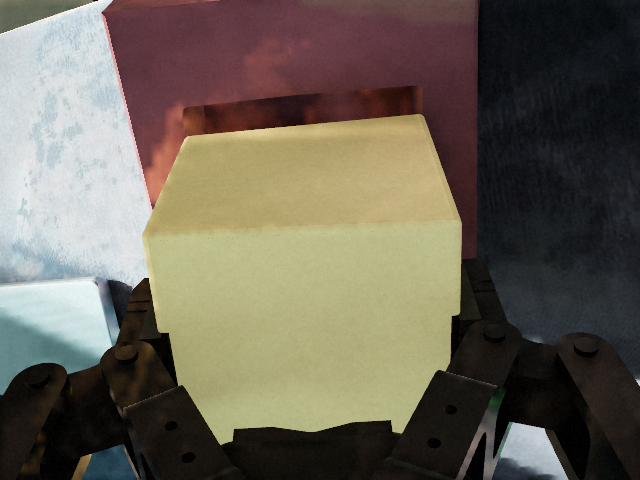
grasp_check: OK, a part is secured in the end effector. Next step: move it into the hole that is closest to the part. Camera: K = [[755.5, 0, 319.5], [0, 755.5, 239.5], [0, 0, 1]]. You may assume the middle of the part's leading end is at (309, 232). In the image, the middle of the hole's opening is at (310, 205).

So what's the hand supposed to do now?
Tilt the part's tail end 4° farther from the camera, pivoting on its leading end. Move the part 6.3 mm closer to the camera. Then guide it straight in.

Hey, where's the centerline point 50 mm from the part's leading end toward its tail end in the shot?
(311, 318)

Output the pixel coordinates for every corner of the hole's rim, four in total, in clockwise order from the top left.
(173, 107), (422, 82), (428, 290), (215, 307)

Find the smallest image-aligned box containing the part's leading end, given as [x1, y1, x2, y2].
[177, 112, 426, 335]

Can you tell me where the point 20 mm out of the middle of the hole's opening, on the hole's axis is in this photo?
(309, 236)

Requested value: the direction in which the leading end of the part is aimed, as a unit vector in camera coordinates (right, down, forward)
[-0.02, -0.46, 0.89]

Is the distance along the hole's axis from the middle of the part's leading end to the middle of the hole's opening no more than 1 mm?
No

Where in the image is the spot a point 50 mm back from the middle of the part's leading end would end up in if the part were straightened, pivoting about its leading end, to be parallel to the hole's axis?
(307, 327)

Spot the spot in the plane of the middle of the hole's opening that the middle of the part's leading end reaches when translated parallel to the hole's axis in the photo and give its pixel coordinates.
(310, 222)
